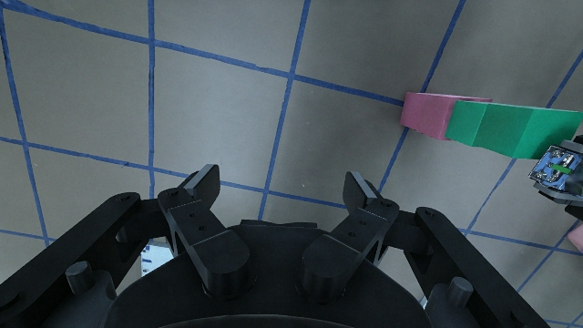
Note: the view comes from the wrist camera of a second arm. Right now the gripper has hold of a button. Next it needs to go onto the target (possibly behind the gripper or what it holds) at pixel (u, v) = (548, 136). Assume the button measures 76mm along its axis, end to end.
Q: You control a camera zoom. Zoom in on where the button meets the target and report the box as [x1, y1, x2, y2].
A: [413, 60, 583, 230]
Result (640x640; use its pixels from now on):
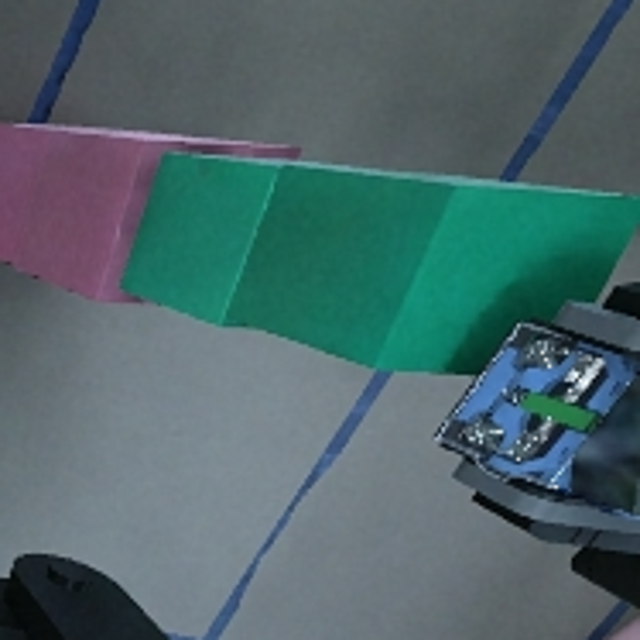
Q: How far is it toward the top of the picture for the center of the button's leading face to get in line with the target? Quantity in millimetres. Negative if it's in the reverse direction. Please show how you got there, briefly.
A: Leading end at (511, 388), target at (509, 287)
Gap along the axis ≈ 10.6 mm
Pushed straight on, it lands at (465, 373)
Its miss has a component of 100.3 px toward the bottom of the picture
Scale that way ≈ 4.45 px/mm
Offset = 100.3 / 4.45 = 22.5 mm
=> +22.5
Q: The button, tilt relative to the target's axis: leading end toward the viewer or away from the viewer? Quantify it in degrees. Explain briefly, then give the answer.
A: If it were straight, the button would be seen about 54° from end-on
It's seen about 61° from end-on
Its rear end leans 61 - 54 = 7° away from the viewer, so its leading end points toward the viewer
=> Toward, 7°
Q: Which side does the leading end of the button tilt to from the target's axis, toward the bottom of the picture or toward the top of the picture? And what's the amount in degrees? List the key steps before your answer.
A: Leading end at (511, 388)
20 mm back along its center line: (616, 425)
If it were straight, that would be at (609, 420)
The difference has a component of 3.4 px toward the bottom of the picture
At about 5.04 px/mm, that's 3.4 / 5.04 = 0.7 mm
Its rear end leans asin(0.7 / 20) = 2° that way, so its leading end points toward the top of the picture
=> Up, 2°
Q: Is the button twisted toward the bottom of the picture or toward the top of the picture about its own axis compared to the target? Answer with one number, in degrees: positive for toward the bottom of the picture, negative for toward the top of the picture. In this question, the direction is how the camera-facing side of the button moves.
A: -8
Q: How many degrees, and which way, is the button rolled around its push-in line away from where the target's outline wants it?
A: 8° clockwise.
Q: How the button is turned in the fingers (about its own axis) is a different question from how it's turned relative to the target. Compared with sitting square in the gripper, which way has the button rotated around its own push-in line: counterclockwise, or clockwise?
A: It has rotated clockwise, by 7 degrees.
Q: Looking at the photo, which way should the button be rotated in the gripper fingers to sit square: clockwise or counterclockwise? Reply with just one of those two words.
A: counterclockwise
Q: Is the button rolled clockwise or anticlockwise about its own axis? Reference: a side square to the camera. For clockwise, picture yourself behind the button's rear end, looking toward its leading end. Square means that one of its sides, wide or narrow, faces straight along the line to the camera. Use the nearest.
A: Anticlockwise
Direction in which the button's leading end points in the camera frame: [-0.12, -0.42, 0.90]
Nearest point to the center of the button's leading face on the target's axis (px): (559, 298)
